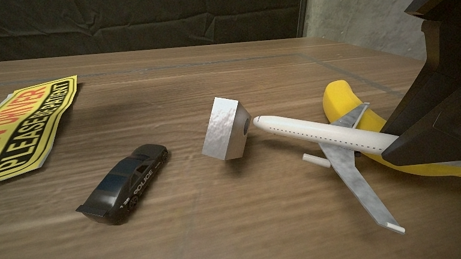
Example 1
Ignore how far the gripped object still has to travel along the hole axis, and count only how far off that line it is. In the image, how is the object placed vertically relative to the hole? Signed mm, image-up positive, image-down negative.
+6.6 mm
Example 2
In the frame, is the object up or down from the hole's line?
It's up from the line in the frame.
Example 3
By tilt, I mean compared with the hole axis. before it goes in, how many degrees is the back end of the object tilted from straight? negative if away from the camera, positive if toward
+6°
